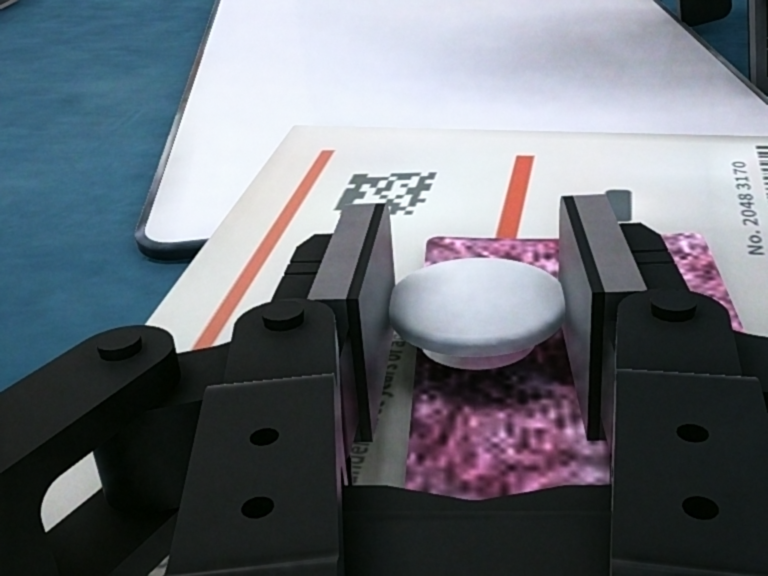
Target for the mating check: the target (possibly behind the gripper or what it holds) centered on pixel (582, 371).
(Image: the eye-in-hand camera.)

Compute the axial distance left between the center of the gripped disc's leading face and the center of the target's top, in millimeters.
3.4
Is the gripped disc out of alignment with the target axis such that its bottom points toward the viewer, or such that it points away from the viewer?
Toward
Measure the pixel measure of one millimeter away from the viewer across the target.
4.0
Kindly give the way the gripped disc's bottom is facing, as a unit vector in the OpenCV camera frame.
[0.08, 0.89, 0.44]
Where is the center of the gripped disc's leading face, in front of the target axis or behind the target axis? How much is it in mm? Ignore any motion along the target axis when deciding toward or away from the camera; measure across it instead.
3.6 mm behind
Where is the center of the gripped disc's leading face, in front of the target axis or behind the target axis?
Behind
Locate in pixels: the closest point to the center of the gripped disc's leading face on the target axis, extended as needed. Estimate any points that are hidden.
[583, 355]
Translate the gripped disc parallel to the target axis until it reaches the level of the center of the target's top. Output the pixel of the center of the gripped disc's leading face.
[477, 354]
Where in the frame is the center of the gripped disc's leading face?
[477, 338]
